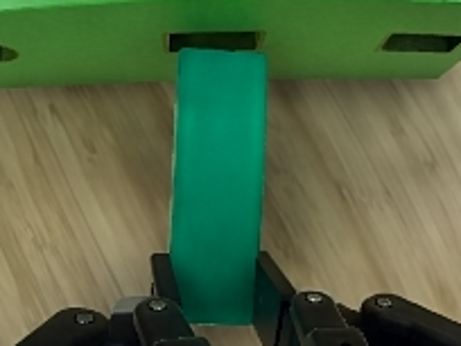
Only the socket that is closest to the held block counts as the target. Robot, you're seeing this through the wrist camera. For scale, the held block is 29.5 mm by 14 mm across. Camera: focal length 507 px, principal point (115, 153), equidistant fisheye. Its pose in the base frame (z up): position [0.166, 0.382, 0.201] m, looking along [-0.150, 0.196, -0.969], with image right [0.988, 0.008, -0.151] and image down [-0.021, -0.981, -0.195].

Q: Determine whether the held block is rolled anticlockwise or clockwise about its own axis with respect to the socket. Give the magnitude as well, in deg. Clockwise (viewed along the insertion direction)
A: Clockwise, 6.6°

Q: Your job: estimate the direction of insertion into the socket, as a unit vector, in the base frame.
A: [0.00, 1.00, 0.00]

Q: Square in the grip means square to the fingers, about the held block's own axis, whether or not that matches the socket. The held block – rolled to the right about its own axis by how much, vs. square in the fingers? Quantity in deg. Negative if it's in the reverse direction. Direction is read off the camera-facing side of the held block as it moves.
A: -2.0

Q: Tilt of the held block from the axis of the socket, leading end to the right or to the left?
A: Right

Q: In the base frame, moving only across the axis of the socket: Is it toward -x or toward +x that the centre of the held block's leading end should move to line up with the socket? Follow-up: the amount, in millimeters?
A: -x, 2.4 mm

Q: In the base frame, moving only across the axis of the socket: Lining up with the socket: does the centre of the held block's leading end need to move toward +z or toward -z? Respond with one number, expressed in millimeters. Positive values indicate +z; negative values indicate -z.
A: +0.3

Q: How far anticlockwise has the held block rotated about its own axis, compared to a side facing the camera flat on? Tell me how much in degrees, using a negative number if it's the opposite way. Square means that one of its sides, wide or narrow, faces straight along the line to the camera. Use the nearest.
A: -9.3

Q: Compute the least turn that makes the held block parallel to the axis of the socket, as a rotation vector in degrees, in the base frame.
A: [-9, 0, 4]

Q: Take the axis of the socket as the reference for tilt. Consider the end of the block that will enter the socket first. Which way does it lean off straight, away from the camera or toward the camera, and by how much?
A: Toward the camera, 8.3°

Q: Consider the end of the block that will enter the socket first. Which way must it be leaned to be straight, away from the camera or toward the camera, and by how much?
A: Away from the camera, 8.3°

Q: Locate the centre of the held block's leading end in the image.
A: (221, 54)

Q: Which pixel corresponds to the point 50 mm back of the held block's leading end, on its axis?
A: (215, 202)

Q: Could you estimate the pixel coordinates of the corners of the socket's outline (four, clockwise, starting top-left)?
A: (166, 33), (261, 31), (256, 50), (169, 52)

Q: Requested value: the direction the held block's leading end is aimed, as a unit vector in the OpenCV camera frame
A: [0.05, -1.00, 0.04]

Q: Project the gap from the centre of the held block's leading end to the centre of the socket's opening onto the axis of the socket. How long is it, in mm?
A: 4.4 mm

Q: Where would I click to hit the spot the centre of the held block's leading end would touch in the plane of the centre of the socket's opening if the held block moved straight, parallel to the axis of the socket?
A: (220, 42)

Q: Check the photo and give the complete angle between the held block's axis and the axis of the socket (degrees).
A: 9.4°

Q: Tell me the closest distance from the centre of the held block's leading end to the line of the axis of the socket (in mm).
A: 2.4 mm
